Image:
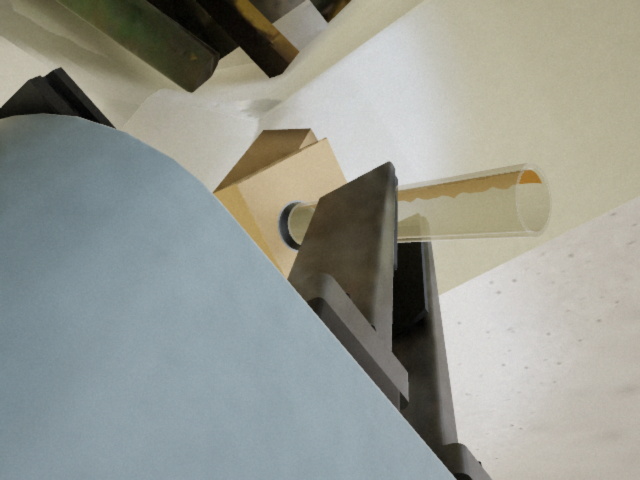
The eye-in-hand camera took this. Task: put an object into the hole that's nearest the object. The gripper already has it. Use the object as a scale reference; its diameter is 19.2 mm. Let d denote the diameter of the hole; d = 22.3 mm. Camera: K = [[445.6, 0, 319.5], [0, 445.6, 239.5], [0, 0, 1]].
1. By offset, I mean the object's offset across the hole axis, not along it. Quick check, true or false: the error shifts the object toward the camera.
True

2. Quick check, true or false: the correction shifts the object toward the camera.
False

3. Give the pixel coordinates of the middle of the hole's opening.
(300, 226)

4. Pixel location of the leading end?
(305, 224)

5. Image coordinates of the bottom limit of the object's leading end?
(309, 245)

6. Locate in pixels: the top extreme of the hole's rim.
(294, 202)

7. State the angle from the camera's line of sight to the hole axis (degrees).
36

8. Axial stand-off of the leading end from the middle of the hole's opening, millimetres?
9.4 mm

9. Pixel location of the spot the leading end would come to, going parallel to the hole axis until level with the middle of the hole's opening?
(293, 226)
